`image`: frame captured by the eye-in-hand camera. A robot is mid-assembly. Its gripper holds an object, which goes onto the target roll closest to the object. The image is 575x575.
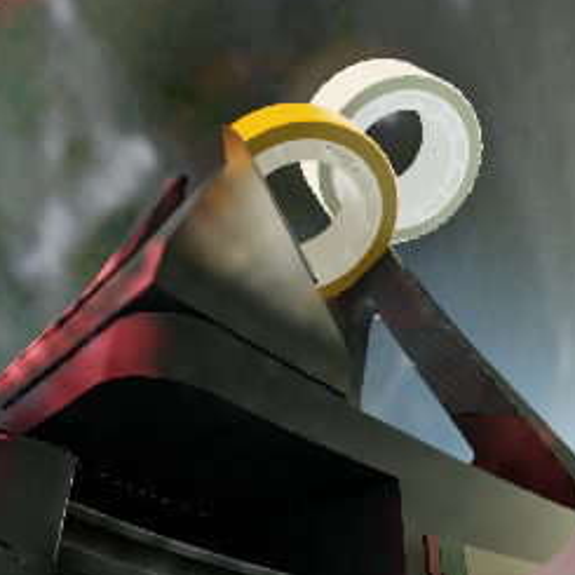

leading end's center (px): (289, 196)
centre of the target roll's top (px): (403, 162)
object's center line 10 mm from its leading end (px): (300, 215)
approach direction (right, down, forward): [-0.21, -0.36, 0.91]
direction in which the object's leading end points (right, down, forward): [-0.22, -0.37, 0.90]
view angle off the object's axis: 27°
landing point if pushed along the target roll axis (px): (288, 194)
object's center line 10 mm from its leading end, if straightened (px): (299, 214)
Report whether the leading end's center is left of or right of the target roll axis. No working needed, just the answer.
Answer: left
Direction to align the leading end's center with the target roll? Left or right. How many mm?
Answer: right, 27.2 mm
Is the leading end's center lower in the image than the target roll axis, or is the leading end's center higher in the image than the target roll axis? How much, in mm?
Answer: lower, 5.4 mm
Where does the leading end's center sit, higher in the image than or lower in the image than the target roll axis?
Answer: lower
